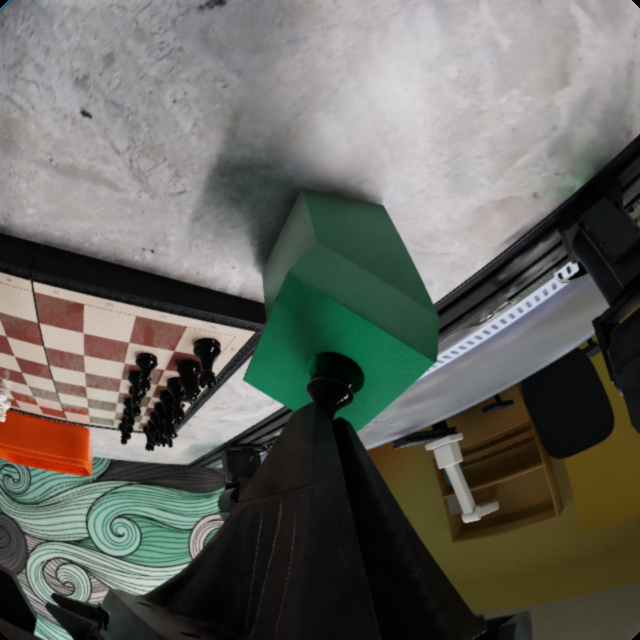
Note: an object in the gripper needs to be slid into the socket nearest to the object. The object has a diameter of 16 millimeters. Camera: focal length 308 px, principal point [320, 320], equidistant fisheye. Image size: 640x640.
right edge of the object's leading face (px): [354, 388]
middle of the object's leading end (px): [332, 382]
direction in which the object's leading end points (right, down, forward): [0.26, -0.76, 0.60]

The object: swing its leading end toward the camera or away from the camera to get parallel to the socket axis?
away

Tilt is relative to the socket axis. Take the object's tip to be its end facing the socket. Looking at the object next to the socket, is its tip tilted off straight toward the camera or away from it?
Its tip is tilted off toward the camera.
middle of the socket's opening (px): [335, 374]
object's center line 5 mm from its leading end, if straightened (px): [328, 393]
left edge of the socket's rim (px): [308, 363]
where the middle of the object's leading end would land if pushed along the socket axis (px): [335, 375]
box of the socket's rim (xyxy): [308, 351, 364, 395]
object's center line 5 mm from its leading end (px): [329, 395]
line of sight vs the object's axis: 64°
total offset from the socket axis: 0.4 mm
